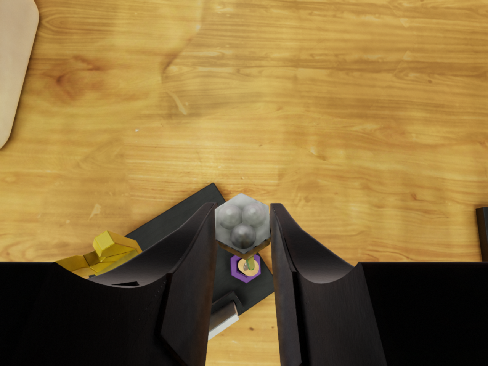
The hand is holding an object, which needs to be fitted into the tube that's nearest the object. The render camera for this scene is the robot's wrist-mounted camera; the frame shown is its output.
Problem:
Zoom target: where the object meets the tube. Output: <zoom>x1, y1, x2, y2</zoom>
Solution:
<zoom>210, 230, 310, 330</zoom>
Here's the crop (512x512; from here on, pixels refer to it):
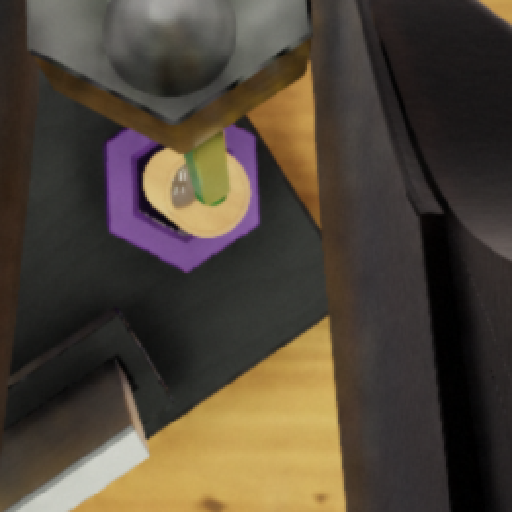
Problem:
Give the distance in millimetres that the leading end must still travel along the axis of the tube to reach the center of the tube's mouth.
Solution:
Unclear from nearly end-on: roughly 0 to 18 mm. A side view would settle it.
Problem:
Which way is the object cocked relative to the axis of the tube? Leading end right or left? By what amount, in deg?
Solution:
6 degrees right
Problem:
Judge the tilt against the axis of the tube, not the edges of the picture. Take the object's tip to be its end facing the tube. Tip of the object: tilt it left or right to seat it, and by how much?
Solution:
Left by 6°
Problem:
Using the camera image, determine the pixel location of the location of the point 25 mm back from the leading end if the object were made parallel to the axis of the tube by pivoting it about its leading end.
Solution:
(228, 196)
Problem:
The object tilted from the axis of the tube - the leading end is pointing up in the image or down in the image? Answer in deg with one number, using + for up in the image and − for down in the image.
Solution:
-8
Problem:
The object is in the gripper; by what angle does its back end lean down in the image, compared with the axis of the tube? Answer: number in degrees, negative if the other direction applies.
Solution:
-8
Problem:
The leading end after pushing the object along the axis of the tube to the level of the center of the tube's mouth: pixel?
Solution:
(205, 189)
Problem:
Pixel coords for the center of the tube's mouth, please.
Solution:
(207, 192)
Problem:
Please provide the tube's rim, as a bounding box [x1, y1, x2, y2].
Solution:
[170, 155, 243, 230]
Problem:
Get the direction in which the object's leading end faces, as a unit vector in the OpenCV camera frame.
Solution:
[0.04, 0.33, 0.94]
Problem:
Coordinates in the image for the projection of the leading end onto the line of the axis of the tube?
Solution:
(214, 194)
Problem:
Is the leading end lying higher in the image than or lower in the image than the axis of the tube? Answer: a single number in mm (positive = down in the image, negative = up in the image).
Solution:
0
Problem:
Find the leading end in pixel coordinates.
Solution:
(212, 191)
